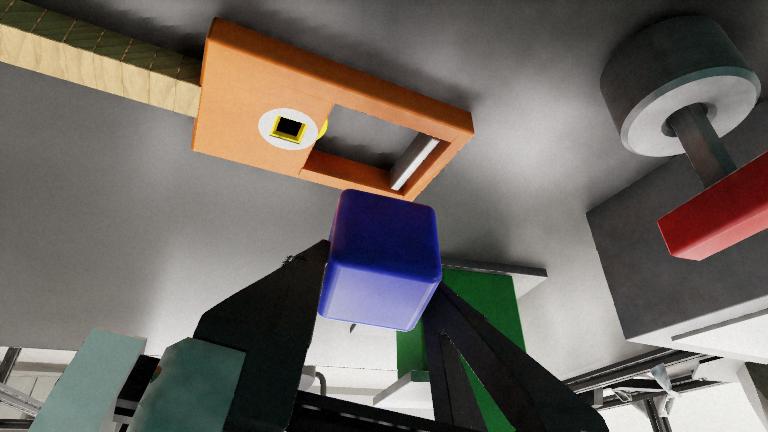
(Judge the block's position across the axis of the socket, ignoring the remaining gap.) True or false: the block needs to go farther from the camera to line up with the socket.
False

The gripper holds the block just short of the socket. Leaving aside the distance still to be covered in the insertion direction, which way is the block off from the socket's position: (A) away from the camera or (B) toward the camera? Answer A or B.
A

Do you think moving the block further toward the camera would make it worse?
No

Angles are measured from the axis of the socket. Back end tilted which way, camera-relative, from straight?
Toward the camera.

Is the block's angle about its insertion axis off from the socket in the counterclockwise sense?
Yes.

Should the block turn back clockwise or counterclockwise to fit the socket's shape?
clockwise

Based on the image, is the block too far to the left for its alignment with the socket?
No

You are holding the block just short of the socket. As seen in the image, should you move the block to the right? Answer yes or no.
No

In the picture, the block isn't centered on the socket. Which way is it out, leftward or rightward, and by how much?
Rightward, 2.3 mm

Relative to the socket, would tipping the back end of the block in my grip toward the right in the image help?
Yes

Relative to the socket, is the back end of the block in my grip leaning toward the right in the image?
No

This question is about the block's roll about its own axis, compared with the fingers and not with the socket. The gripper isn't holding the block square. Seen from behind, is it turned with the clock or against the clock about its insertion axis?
It's turned against the clock.

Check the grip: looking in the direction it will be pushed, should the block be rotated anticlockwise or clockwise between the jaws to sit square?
It should be rotated clockwise between the jaws.

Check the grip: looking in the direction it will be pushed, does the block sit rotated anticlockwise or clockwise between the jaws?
It sits rotated anticlockwise between the jaws.
